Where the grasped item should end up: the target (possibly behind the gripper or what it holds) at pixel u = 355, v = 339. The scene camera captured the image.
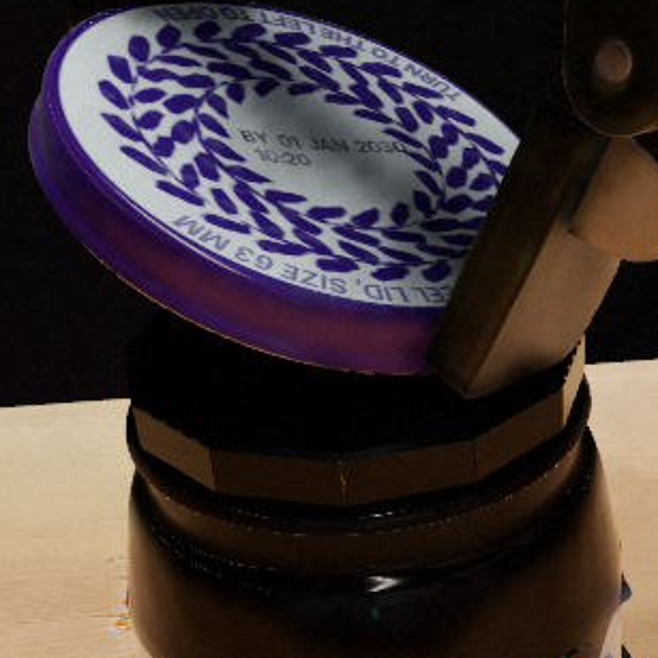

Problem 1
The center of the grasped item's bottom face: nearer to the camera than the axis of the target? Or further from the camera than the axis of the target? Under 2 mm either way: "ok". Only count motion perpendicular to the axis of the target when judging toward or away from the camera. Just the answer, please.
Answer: Further
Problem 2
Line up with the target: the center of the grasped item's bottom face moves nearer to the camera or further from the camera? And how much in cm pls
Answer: 0.84 cm nearer
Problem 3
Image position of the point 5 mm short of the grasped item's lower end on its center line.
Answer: x=319, y=163
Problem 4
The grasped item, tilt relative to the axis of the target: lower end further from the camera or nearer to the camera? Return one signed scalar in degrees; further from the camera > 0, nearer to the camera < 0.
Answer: 13
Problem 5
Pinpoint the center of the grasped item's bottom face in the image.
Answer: x=308, y=196
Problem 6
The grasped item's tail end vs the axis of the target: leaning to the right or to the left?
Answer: Right
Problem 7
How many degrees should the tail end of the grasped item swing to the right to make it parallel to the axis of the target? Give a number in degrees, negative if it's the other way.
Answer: -21
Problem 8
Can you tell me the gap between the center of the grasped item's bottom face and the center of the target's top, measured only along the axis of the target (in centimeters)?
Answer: 1.65
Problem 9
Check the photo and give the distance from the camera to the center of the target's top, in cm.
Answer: 17.2 cm
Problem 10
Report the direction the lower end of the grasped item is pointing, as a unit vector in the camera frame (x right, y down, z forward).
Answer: [-0.38, 0.66, 0.64]
